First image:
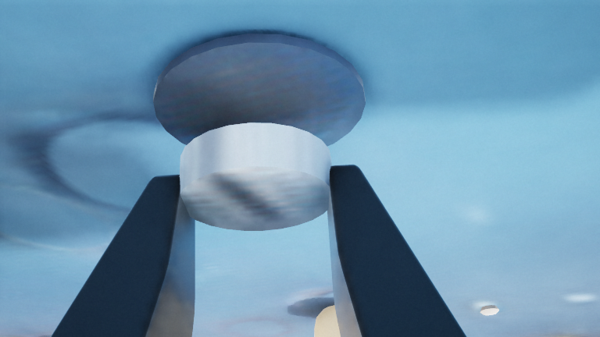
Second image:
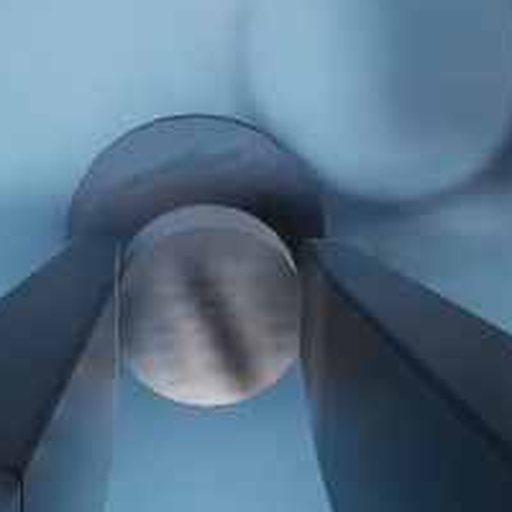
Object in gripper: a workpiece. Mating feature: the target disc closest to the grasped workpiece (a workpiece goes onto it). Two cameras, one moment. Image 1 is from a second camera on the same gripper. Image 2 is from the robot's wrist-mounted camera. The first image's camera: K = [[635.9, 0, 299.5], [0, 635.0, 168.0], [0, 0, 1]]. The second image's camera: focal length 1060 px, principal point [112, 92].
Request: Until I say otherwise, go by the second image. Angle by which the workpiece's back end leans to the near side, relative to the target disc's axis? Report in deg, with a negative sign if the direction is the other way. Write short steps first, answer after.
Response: If it were straight, the workpiece would be seen about 27° from end-on
It's seen about 26° from end-on
Its back end leans 27 - 26 = 1° to the near side, so its leading end points to the far side
Answer: 1
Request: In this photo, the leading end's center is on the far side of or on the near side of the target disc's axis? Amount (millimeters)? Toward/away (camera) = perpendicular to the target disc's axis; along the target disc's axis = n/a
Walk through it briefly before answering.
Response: The second image: leading end at [205, 292], target disc at [195, 241]
The first image: leading end at [256, 161], target disc at [260, 110]
Let g be the gap along the axis, d the offset away from the second image's camera, and s the offset to the right in the second image
s ≈ 0.3 mm
In the second image it looks 5.5 mm out along the axis: 0.41 g + 0.91 d = 5.5
In the first image it looks 6.8 mm out along the axis: 0.83 g - 0.54 d + 0.12 s = 6.8
Solving: g = 9.3 mm, d = 1.8 mm
Answer: far side, 1.8 mm
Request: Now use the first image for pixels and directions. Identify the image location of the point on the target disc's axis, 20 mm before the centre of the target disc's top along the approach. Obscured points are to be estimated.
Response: [263, 241]
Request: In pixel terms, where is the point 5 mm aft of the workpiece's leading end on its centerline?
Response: [257, 195]
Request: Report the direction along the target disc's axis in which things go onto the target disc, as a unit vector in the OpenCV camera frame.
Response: [-0.05, -0.88, 0.47]
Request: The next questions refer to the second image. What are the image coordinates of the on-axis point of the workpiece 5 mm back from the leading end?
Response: [208, 313]
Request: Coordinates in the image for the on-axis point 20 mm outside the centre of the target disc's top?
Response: [207, 326]
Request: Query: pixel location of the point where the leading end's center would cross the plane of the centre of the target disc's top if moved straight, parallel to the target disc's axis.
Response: [199, 255]
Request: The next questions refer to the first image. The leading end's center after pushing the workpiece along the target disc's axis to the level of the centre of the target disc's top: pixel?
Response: [255, 103]
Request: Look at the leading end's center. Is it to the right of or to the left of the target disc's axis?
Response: left
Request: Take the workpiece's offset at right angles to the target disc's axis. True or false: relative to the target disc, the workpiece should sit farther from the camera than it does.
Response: True
